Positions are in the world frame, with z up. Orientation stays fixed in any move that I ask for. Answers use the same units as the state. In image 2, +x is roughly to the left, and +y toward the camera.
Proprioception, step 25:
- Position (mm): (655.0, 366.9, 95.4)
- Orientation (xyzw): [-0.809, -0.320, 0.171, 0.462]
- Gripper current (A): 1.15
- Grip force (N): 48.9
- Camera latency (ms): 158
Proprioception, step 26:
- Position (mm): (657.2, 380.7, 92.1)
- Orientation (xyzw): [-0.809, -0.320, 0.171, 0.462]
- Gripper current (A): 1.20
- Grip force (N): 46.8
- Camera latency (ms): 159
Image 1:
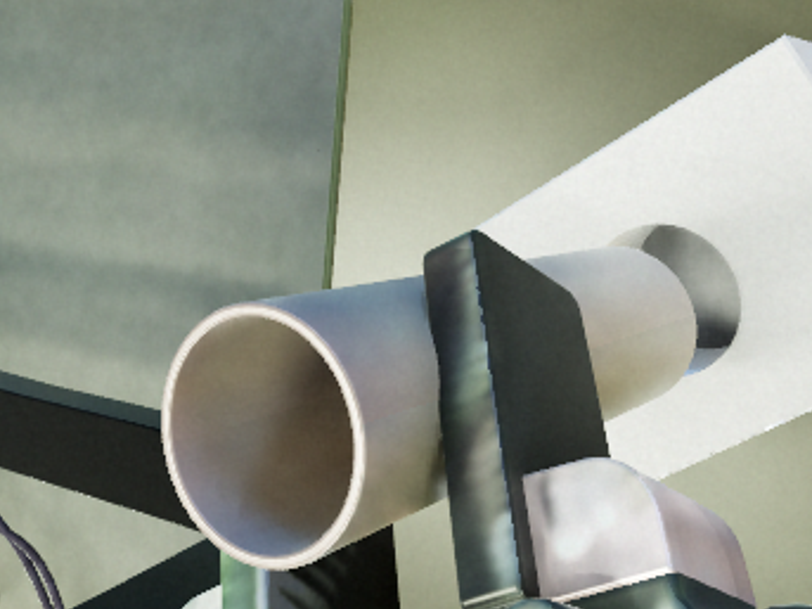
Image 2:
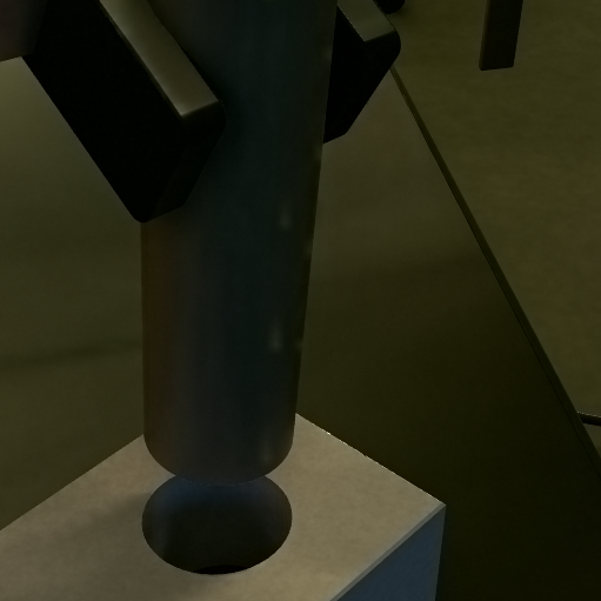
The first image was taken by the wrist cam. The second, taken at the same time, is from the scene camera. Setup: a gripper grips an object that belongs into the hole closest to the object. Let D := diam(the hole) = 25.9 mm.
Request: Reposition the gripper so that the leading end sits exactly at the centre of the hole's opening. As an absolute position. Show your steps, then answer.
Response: Now at (657.2, 380.7, 92.1)
Move by (1.0, 1.6, -18.5)
x: 657.2 + 1.0 = 658.2
y: 380.7 + 1.6 = 382.3
z: 92.1 - 18.5 = 73.6
=> (658.2, 382.3, 73.6)

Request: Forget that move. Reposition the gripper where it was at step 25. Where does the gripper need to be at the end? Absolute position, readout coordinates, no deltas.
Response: (655.0, 366.9, 95.4)
